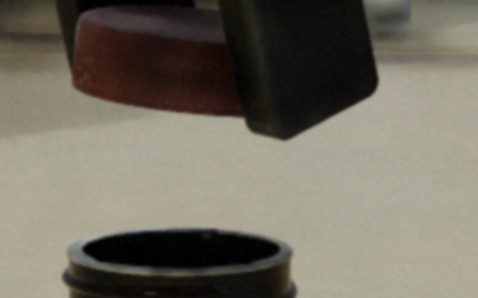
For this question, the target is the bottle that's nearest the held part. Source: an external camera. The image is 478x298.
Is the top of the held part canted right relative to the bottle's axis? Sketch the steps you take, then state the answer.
Bottom at (203, 95)
10 mm back along its center line: (209, 31)
If it were straight, that would be at (204, 31)
The difference has a component of 5.6 px right
At about 6.51 px/mm, that's 5.6 / 6.51 = 0.9 mm
Its top leans asin(0.9 / 10) = 5° that way, so its bottom points left
Answer: yes
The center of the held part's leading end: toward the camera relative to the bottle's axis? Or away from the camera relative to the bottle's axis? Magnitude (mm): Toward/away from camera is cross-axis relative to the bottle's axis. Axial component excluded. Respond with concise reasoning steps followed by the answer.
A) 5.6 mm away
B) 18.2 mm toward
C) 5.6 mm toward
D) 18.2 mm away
Bottom at (203, 95), bottle at (179, 248)
Gap along the axis ≈ 23.0 mm
Pushed straight on, it lands at (203, 241)
Its miss has a component of 7.1 px away from the camera
Scale that way ≈ 1.26 px/mm
Offset = 7.1 / 1.26 = 5.6 mm
Answer: A
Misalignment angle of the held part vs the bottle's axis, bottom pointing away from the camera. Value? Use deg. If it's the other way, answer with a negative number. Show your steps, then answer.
If it were straight, the held part would be seen about 80° from end-on
It's seen about 82° from end-on
Its top leans 82 - 80 = 2° away from the camera, so its bottom points toward the camera
Answer: -2
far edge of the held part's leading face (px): (203, 76)
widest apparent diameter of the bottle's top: 228 px
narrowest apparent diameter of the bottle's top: 45 px
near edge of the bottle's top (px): (179, 271)
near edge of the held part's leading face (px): (204, 115)
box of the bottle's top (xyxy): [65, 226, 293, 271]
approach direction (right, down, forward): [0.00, 0.98, 0.19]
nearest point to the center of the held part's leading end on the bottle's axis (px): (179, 101)
